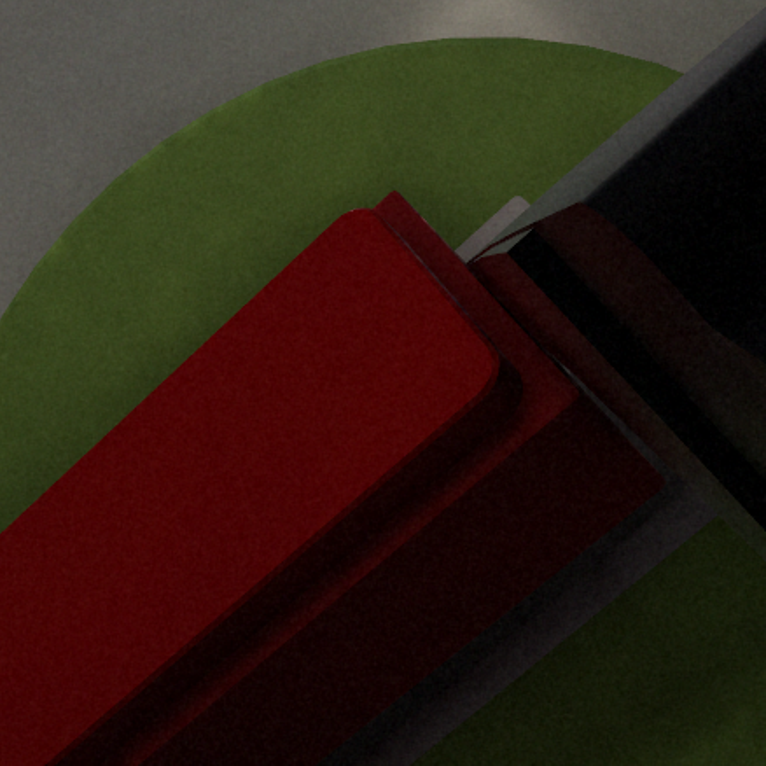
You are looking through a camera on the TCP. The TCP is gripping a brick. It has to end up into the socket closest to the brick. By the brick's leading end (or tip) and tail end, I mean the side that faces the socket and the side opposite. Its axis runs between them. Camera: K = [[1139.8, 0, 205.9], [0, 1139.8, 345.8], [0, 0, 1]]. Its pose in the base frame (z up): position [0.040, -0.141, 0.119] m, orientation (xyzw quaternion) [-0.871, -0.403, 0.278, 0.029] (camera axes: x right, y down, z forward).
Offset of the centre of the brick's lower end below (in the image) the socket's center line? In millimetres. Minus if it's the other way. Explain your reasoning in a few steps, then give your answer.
Leading end at (327, 575), socket at (361, 556)
Gap along the axis ≈ 7.9 mm
Pushed straight in, it lands at (354, 582)
Its miss has a component of 27.4 px toward the bottom of the picture
Scale that way ≈ 9.21 px/mm
Offset = 27.4 / 9.21 = 3.0 mm
Answer: 3.0
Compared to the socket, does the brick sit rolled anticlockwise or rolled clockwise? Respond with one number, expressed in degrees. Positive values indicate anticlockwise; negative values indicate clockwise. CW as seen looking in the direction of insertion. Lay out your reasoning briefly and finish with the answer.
Across its leading end, its midline runs from (114, 755) to (567, 372)
Matched to the socket, that would run from (117, 762) to (561, 366)
So it's rolled about 2° clockwise
Answer: -2
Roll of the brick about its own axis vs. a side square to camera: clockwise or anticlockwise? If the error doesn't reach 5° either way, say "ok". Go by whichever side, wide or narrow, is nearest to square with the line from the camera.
clockwise
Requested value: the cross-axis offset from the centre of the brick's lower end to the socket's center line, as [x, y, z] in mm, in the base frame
[-1.7, 2.4, 0.0]
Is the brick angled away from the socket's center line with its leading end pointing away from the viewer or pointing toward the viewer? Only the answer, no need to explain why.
toward
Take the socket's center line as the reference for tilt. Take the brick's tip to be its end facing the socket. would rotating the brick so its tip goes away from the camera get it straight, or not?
yes
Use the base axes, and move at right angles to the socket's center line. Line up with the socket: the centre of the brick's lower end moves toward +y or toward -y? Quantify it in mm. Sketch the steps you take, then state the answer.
Move toward the bottom of the picture ≈ -3.0 mm, along [0.57, -0.82, 0.00]
Move away from the viewer ≈ 0.1 mm, along [-0.82, -0.57, 0.00]
y: -3.0 × -0.82 + 0.1 × -0.57 = 2.4 mm
Answer: +y, 2.4 mm
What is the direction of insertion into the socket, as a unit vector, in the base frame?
[0.00, 0.00, -1.00]
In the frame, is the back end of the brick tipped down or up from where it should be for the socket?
up
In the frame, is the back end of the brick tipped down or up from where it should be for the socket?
up
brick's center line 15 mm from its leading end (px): (241, 526)
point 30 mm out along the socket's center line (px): (243, 515)
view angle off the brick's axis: 38°
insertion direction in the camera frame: [0.46, 0.27, 0.84]
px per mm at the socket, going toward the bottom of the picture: 9.2
